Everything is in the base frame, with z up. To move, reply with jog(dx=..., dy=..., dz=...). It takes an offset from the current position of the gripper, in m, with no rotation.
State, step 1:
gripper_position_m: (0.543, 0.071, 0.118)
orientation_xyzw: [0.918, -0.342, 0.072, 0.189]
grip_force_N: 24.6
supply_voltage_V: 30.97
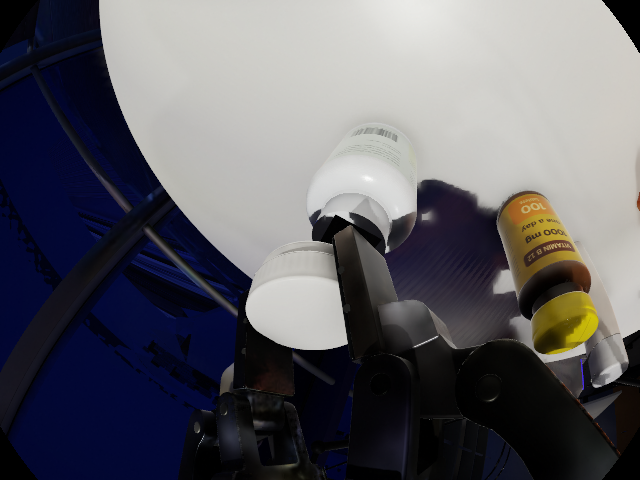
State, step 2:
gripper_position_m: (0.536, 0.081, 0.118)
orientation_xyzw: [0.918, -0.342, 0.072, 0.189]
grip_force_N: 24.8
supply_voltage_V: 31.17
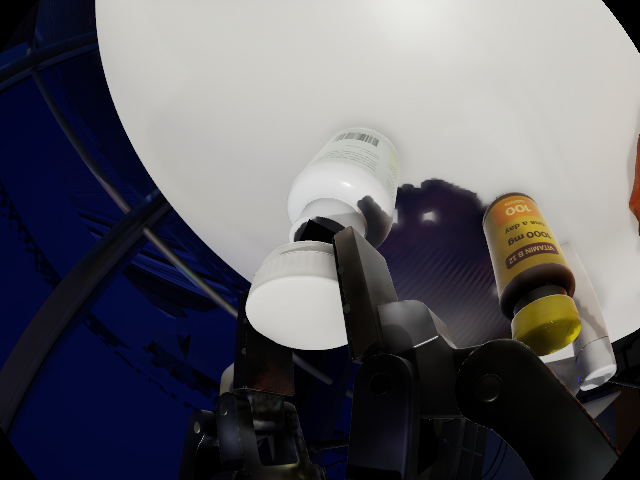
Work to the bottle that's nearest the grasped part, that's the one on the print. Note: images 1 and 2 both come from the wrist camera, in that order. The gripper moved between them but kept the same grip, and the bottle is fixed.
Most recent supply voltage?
31.17 V

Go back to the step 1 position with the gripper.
jog(dx=0.007, dy=-0.010, dz=0.000)

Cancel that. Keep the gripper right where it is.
jog(dx=0.000, dy=0.000, dz=0.000)

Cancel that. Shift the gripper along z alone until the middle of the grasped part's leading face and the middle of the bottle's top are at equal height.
jog(dx=0.000, dy=0.000, dz=-0.025)
